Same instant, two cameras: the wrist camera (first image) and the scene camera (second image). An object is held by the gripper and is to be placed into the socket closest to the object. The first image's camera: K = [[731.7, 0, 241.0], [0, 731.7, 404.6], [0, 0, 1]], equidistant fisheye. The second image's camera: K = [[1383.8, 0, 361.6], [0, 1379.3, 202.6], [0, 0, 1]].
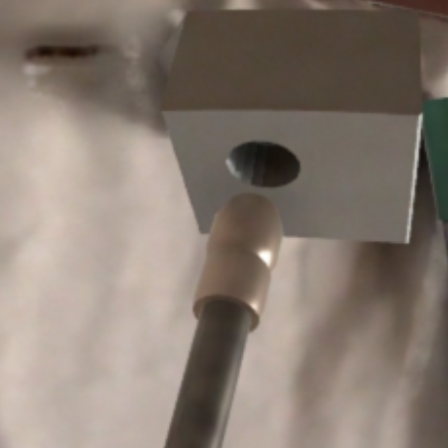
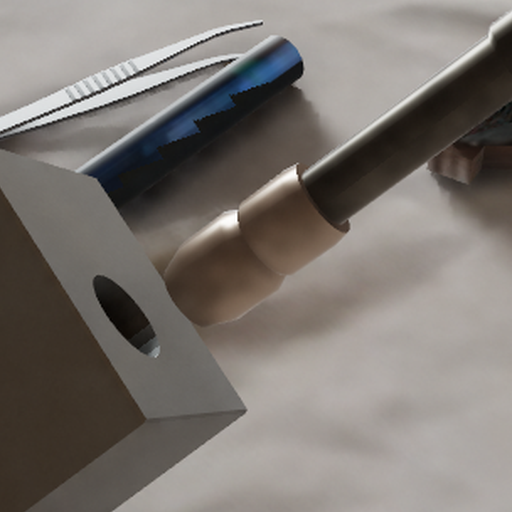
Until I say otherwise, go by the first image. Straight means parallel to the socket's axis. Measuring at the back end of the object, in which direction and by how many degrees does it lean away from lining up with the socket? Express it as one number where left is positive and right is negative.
+4.2°
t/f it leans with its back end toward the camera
true
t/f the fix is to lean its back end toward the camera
false
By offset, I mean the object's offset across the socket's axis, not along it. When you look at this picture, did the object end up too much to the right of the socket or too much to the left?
left
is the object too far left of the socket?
yes
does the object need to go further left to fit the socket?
no
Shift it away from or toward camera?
Toward
